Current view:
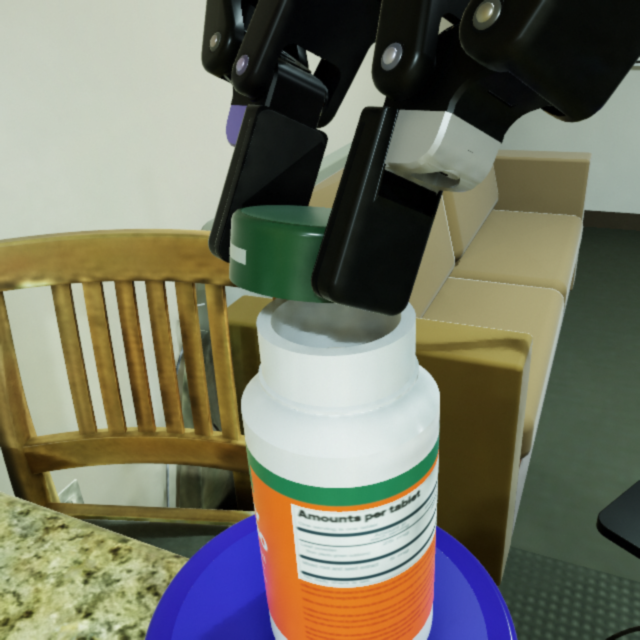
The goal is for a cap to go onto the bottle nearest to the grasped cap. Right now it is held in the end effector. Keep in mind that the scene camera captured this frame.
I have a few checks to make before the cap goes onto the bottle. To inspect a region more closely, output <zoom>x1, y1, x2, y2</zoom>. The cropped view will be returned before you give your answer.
<zoom>150, 110, 500, 460</zoom>
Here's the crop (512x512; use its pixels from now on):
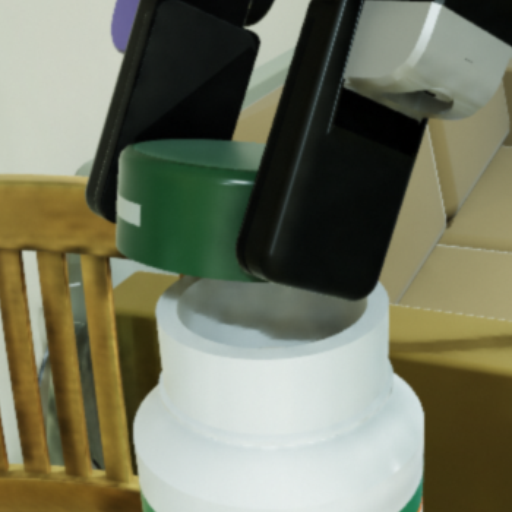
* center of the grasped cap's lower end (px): [237, 250]
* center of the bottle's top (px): [271, 301]
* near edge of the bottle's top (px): [276, 359]
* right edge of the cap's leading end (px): [358, 259]
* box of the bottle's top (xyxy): [156, 254, 388, 359]
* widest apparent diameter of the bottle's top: 233 px
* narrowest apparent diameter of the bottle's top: 105 px
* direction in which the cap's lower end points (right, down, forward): [-0.08, 0.96, 0.28]
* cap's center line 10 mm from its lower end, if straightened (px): [233, 190]
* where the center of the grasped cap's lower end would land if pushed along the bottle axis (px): [241, 302]

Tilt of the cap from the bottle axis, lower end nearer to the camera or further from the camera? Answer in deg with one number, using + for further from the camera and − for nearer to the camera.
-10.4

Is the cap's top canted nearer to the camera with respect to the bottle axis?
no

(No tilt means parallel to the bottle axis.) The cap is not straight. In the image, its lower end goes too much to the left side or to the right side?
left

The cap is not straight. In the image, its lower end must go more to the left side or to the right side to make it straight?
right
